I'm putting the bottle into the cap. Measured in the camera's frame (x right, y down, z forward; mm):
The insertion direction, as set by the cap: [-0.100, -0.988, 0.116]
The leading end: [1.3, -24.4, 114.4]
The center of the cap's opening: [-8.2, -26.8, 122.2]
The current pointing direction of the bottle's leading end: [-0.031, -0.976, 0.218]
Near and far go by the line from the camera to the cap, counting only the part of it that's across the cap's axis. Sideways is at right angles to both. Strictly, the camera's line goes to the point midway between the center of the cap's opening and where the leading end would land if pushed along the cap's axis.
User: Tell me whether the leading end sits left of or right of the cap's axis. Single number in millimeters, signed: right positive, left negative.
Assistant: 9
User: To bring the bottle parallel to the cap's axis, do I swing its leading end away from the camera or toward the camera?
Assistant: toward
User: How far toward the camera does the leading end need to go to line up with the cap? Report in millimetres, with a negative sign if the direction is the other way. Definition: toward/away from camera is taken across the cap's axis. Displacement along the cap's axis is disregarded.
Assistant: -7
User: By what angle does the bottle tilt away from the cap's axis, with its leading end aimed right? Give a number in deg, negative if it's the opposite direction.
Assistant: 4
